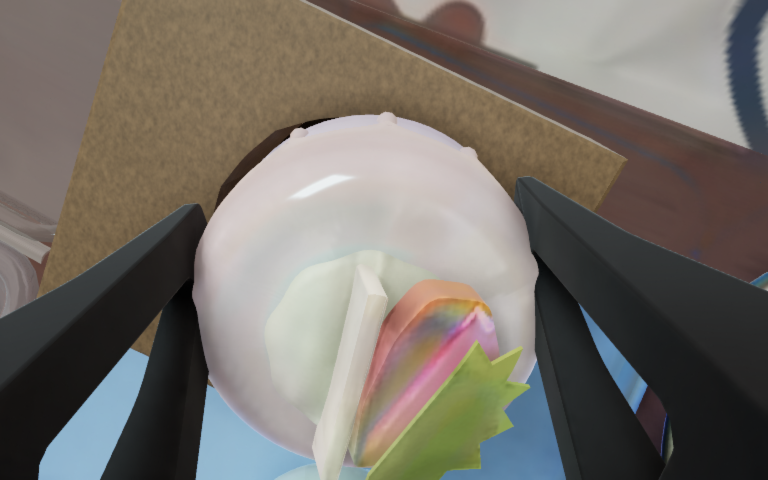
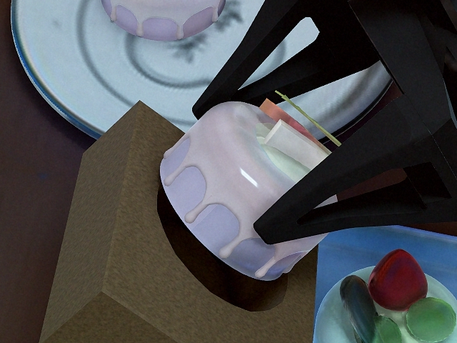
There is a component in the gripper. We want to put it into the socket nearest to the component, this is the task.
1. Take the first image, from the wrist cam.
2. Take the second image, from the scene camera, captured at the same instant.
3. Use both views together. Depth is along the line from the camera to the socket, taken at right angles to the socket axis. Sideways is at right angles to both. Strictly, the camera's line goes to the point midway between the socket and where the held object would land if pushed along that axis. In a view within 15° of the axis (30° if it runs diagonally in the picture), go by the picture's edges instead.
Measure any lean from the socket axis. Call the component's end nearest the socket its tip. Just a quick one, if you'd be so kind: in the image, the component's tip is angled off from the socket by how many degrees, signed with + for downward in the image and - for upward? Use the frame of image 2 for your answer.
+3.1°
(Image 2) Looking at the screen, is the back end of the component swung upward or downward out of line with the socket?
upward
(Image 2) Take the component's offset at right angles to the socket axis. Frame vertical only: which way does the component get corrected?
Toward the bottom
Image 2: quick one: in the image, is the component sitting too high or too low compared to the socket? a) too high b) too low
a
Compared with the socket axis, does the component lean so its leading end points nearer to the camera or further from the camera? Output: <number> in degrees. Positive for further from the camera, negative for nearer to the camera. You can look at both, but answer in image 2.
-7.7
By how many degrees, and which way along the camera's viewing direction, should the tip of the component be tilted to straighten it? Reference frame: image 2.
7.7° away from the camera
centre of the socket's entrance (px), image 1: [344, 260]
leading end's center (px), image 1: [370, 258]
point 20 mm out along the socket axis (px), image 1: [327, 289]
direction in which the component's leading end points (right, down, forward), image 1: [-0.01, -0.35, 0.94]
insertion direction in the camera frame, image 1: [0.12, -0.28, 0.95]
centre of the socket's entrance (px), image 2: [223, 238]
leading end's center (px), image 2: [222, 215]
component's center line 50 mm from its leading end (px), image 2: [307, 134]
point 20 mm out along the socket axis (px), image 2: [256, 210]
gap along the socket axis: 4.9 mm
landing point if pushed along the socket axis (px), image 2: [215, 222]
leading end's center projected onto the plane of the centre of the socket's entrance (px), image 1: [373, 251]
